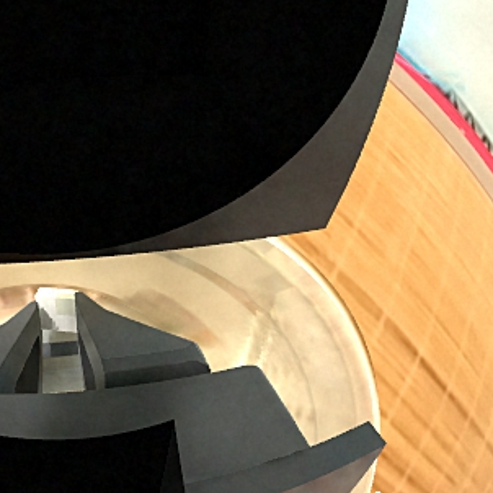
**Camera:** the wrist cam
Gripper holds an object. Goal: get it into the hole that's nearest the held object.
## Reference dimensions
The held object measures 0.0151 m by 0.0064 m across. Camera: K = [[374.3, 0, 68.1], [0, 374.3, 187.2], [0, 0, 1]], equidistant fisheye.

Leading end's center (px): (60, 325)
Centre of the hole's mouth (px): (61, 349)
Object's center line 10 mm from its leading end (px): (58, 304)
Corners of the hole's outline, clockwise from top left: (39, 343), (82, 340), (84, 354), (38, 357)
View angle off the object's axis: 54°
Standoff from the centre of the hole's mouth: 17.5 mm
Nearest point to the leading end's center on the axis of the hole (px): (57, 315)
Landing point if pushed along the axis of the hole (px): (63, 360)

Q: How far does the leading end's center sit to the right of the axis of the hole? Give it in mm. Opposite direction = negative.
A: 0.6

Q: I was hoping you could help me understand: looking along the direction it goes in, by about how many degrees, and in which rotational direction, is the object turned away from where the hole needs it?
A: 18° clockwise

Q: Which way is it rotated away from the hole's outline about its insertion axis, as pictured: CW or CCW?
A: CW

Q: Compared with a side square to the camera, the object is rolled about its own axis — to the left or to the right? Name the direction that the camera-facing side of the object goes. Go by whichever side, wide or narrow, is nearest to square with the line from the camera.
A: Left

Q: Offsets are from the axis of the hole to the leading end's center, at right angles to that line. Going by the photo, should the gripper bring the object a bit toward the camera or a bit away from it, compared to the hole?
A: A bit away from the camera, 8.2 mm.

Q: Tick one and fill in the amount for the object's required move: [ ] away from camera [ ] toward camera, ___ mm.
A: Away from camera, 8.2 mm
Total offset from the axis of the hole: 8.2 mm
